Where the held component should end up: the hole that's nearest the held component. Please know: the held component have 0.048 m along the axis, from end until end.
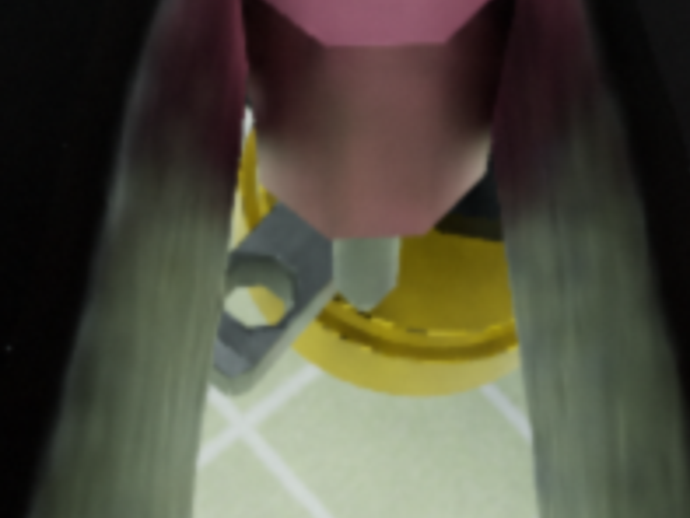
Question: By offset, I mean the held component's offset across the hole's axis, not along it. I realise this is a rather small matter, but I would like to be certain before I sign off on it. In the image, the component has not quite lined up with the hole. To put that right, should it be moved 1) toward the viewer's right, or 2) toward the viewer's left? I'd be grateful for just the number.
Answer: 2
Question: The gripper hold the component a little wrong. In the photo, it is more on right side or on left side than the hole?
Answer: Right side
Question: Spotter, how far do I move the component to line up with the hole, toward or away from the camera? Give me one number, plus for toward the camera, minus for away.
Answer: -2.7 mm
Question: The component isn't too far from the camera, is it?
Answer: No, it isn't.
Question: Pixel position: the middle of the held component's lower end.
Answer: (363, 300)
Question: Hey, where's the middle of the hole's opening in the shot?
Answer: (258, 291)
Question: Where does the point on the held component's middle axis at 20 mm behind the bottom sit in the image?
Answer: (368, 184)
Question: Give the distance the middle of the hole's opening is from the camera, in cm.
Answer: 12.8 cm
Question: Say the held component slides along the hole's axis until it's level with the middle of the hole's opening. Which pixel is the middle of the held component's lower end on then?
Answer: (346, 345)
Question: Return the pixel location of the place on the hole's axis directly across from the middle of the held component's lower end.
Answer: (268, 242)
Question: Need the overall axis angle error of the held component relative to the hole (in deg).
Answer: 8
